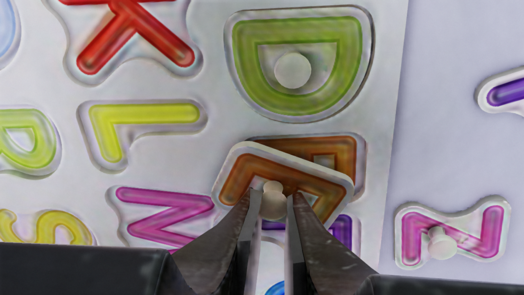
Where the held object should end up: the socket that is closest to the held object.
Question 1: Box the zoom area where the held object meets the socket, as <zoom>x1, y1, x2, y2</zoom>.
<zoom>130, 30, 390, 290</zoom>
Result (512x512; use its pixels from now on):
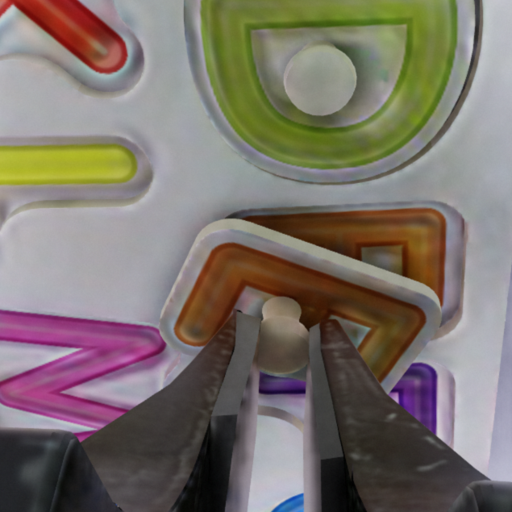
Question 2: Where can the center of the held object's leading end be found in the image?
(298,313)
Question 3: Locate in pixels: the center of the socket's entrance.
(340,277)
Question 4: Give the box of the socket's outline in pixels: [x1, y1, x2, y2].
[213, 201, 467, 347]
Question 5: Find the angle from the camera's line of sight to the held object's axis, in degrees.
43 deg
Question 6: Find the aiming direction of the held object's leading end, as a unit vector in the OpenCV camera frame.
[0.05, -0.62, 0.79]
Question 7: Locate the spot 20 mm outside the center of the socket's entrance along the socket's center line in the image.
(343,346)
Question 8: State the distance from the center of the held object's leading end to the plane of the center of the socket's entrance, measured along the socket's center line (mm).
11 mm
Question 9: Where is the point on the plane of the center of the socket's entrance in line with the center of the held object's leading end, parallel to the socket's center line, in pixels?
(299,277)
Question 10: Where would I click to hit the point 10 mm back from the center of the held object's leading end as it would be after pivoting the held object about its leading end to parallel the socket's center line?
(297,349)
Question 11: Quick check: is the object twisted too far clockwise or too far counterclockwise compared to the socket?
clockwise
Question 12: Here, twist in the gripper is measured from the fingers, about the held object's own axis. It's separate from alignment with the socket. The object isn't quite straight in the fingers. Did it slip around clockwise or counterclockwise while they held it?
It slipped around clockwise, 20 degrees.
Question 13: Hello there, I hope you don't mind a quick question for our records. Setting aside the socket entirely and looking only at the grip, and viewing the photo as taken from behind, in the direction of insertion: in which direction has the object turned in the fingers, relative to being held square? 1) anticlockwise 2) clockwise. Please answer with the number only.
2
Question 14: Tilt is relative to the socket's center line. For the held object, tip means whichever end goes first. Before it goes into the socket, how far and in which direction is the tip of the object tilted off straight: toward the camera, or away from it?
6° toward the camera
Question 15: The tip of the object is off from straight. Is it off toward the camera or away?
toward
